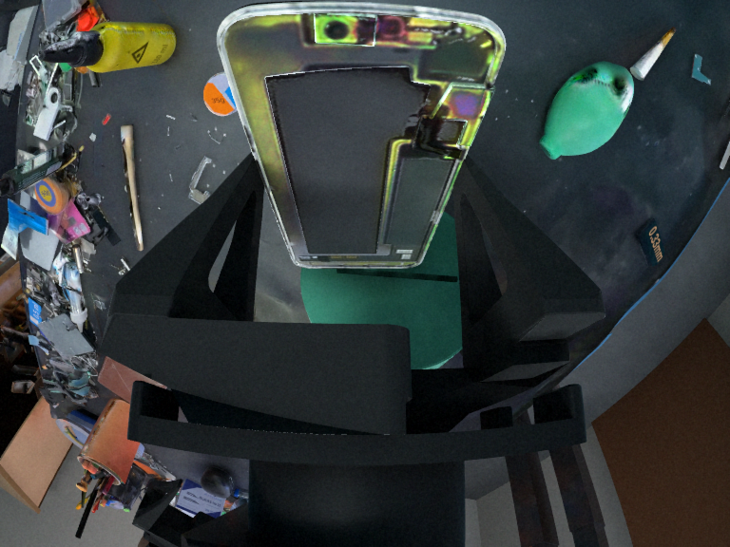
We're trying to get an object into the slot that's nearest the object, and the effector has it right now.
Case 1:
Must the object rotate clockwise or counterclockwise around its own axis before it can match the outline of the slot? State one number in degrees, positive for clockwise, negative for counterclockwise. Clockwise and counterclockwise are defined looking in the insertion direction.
5.0
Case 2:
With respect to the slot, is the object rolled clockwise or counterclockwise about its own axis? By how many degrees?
Counterclockwise, 5.0°
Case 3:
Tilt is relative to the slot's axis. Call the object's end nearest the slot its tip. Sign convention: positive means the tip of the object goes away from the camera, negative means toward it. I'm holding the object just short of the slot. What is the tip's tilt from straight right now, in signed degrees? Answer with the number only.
3.4
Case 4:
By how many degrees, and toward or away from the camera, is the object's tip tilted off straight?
3.4 degrees, away from the camera.
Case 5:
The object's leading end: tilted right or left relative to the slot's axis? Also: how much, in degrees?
Left, 1.5°
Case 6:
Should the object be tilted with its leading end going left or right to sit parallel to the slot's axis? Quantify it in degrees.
Right, 1.5°
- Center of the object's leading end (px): [356, 267]
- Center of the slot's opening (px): [397, 274]
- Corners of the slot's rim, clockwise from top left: [336, 266], [457, 276], [457, 282], [335, 273]
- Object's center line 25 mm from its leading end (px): [357, 249]
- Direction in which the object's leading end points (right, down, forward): [-0.04, 0.36, 0.93]
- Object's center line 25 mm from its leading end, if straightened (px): [356, 247]
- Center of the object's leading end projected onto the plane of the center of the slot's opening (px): [356, 272]
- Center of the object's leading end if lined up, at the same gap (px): [399, 269]
